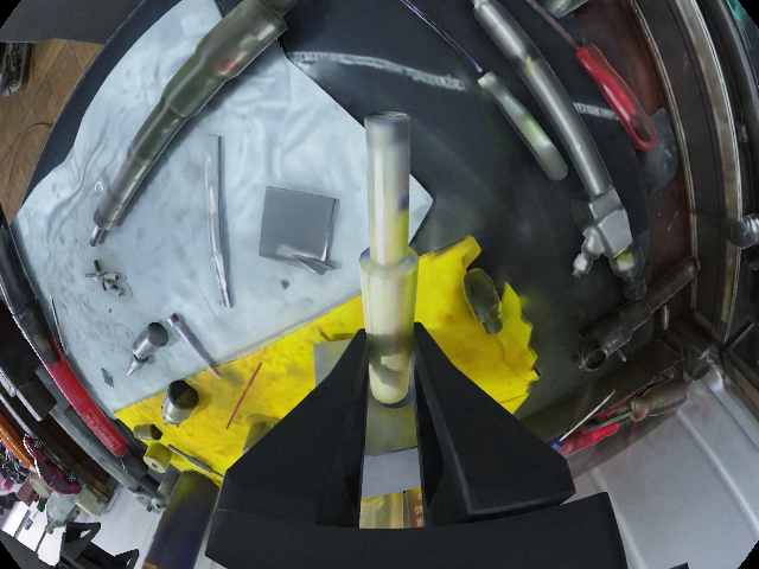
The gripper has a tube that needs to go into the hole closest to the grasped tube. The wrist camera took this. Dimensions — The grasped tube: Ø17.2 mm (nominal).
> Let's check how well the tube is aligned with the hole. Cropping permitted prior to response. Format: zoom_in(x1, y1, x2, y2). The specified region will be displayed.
zoom_in(310, 260, 520, 470)
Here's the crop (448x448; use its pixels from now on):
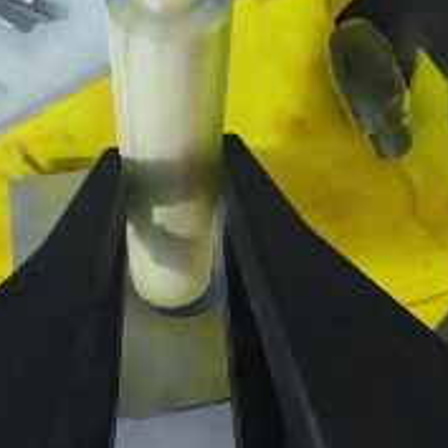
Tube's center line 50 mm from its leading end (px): (170, 128)
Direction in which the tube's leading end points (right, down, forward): [0.02, 0.73, 0.69]
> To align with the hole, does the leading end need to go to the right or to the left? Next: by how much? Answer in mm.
Right, 2.1 mm
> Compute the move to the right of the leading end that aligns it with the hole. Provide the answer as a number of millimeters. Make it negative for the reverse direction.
2.1
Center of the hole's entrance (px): (180, 286)
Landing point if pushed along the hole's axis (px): (170, 286)
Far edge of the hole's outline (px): (179, 257)
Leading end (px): (170, 273)
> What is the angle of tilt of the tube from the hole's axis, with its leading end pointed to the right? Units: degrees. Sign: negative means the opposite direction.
-1
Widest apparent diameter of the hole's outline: 85 px
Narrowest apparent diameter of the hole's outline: 60 px
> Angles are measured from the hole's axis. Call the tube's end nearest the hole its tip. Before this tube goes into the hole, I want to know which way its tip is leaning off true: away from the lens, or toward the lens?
Away from the lens
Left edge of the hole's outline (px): (137, 286)
